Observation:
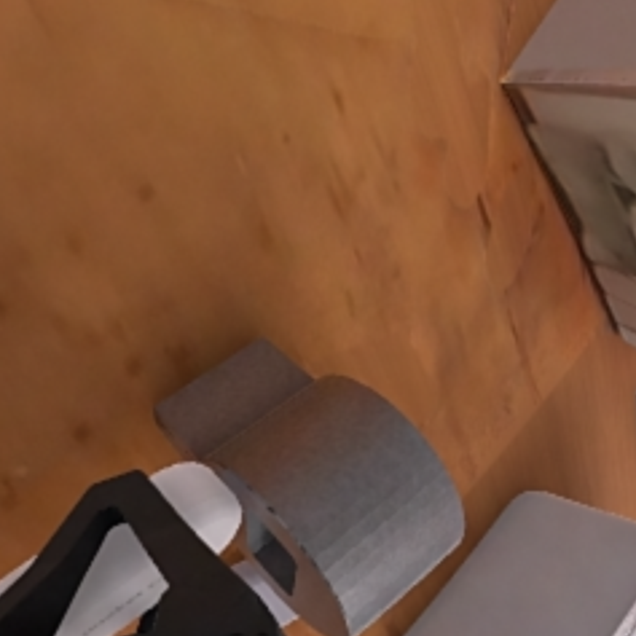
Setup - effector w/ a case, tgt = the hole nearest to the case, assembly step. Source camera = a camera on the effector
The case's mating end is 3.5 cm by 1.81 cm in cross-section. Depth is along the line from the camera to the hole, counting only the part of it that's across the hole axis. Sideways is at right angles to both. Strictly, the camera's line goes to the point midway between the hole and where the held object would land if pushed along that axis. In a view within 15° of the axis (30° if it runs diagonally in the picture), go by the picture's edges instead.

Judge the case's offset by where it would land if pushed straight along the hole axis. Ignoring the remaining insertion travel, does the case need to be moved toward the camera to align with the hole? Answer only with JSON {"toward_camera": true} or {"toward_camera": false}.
{"toward_camera": false}
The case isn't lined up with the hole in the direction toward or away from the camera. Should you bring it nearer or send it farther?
Farther
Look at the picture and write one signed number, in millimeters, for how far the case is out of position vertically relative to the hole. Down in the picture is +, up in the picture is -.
-21.2 mm
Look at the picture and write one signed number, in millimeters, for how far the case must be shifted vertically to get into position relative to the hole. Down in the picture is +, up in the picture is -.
+21.2 mm
